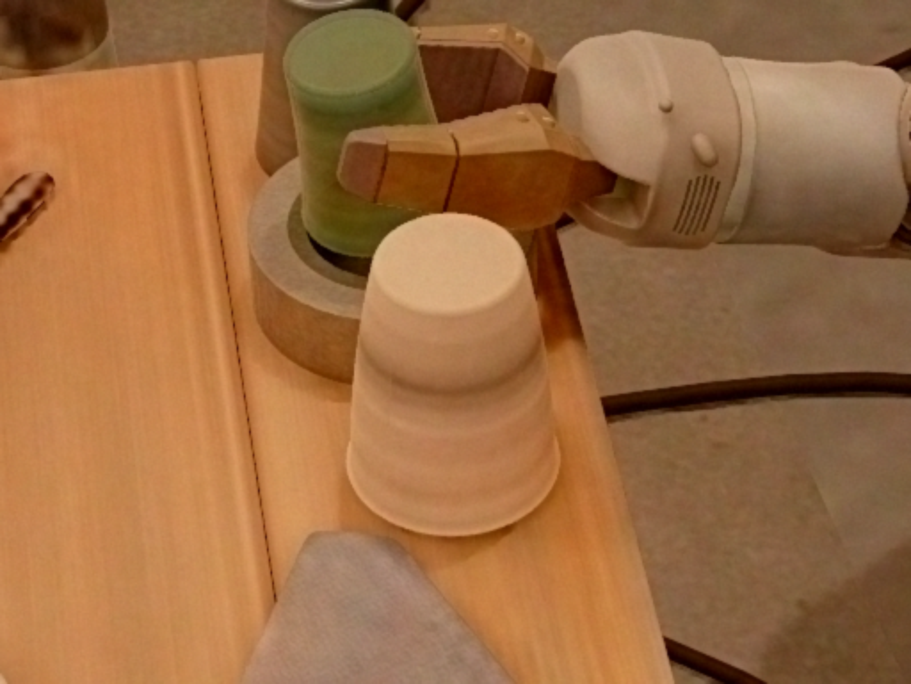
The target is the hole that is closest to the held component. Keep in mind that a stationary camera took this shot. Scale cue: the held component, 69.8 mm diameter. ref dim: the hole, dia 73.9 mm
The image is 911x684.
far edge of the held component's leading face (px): x=380, y=150
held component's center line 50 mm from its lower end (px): x=362, y=113
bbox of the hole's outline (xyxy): [306, 167, 477, 278]
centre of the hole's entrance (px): x=392, y=222
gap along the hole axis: 6.5 mm
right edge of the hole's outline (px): x=478, y=218
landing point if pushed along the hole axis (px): x=382, y=214
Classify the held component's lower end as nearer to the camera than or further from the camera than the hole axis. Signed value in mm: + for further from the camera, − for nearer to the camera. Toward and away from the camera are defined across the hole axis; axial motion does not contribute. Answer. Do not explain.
+5.1
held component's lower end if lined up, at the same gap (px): x=391, y=210
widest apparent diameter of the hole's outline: 172 px
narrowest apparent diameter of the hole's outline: 111 px
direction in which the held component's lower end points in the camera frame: [0.14, 0.71, 0.69]
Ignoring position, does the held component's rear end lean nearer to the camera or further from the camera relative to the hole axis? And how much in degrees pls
nearer, 1°
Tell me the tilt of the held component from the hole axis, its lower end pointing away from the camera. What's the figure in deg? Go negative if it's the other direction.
+1
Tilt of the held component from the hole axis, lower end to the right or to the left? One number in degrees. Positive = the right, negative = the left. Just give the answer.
+8
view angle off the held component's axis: 50°
